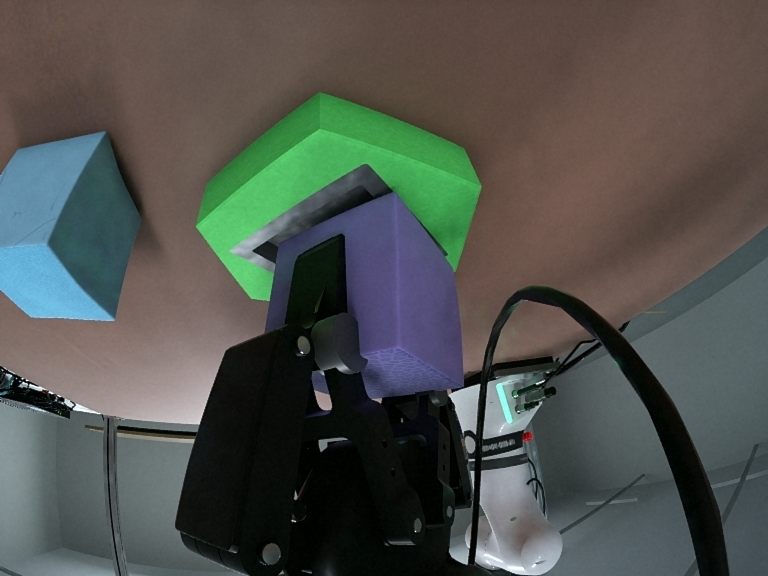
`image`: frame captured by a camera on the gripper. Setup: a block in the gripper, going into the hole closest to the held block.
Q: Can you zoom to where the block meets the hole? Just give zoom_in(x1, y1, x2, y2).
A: zoom_in(230, 80, 620, 470)
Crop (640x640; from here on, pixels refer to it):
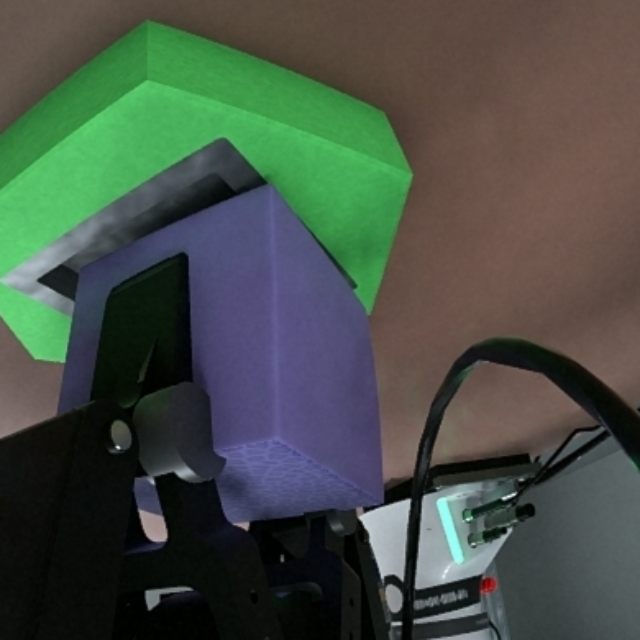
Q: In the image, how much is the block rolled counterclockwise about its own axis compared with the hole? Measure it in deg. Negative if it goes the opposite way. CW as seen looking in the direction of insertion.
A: -1
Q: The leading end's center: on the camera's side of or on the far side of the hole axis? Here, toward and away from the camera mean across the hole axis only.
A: camera's side
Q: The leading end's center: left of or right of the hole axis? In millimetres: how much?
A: right, 12.0 mm
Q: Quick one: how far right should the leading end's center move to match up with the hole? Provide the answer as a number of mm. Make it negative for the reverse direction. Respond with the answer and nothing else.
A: -12.0
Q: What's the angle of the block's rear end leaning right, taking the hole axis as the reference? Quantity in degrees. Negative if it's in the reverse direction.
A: -8
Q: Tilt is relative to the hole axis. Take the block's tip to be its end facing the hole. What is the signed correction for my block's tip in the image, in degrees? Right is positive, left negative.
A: -8°
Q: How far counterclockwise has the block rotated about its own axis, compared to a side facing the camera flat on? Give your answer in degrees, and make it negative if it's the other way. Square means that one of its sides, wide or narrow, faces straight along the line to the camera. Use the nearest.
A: 33
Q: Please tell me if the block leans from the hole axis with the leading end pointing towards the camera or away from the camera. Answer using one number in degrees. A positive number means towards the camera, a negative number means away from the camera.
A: -2
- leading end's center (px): x=230, y=287
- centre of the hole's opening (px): x=187, y=281
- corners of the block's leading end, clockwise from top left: x=79, y=265, x=271, y=179, x=367, y=309, x=204, y=356
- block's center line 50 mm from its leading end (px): x=226, y=457
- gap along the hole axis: 6.1 mm
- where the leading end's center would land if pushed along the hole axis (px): x=227, y=269
